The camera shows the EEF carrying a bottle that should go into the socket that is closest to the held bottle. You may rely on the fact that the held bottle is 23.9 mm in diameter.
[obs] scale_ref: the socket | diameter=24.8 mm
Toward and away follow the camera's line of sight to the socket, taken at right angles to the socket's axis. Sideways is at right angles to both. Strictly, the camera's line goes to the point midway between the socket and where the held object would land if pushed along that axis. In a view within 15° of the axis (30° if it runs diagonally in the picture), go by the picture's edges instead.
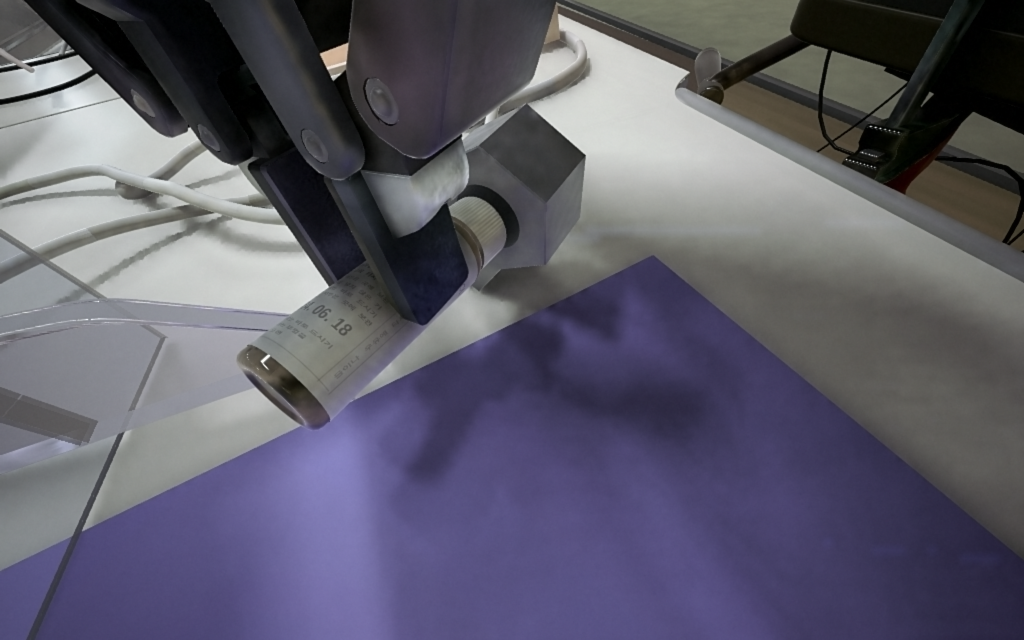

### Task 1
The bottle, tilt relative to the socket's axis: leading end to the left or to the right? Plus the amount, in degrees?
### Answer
Right, 5 degrees
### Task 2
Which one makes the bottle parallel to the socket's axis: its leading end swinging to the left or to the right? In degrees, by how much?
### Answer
Left, 5 degrees
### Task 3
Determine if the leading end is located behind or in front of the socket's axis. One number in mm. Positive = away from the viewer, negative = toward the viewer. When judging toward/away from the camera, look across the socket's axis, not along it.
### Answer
+0.5
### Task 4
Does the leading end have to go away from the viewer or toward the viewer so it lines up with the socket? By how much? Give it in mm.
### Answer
Toward, 0.5 mm
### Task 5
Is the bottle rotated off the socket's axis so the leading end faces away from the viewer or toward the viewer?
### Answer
Away
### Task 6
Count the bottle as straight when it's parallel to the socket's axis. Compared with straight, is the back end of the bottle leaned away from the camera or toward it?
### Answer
Toward the camera
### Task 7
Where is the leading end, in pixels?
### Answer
[480, 225]
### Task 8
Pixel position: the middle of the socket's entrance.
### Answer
[487, 218]
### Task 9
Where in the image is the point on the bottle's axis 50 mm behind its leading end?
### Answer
[369, 318]
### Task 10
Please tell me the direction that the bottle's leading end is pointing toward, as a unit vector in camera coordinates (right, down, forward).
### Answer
[0.53, -0.62, 0.58]
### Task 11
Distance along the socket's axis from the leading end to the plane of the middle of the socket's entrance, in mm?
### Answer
3.8 mm
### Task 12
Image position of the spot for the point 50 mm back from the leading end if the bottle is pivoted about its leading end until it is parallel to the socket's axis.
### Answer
[379, 334]
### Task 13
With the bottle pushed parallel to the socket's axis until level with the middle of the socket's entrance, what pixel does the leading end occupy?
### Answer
[486, 218]
